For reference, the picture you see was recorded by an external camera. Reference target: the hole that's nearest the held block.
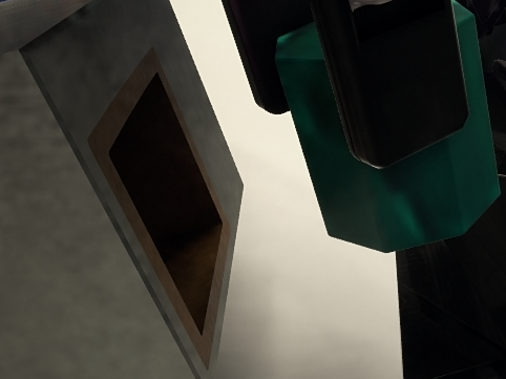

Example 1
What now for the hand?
Turn the held block 3° anticlockwise, as seen from its tail end. Move the held block 4 mm toward the bottom of the picture and 1 mm nearer to the camera. Then slide it straight in.
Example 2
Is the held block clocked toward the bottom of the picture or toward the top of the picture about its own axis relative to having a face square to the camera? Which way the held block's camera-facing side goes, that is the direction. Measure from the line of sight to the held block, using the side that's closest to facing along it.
down
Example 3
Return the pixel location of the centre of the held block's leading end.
(302, 138)
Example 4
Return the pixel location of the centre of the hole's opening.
(177, 194)
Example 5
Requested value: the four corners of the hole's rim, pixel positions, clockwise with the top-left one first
(157, 71), (223, 223), (201, 337), (105, 149)
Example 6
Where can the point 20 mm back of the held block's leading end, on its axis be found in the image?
(395, 114)
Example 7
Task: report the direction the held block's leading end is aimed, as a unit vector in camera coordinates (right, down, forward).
[-0.97, 0.25, -0.02]
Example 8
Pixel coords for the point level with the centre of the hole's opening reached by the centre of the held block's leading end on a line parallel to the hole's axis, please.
(173, 174)
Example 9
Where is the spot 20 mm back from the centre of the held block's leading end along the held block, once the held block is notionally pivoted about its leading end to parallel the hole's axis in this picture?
(394, 112)
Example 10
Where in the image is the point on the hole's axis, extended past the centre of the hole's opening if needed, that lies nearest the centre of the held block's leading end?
(307, 158)
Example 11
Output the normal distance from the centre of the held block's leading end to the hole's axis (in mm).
4 mm
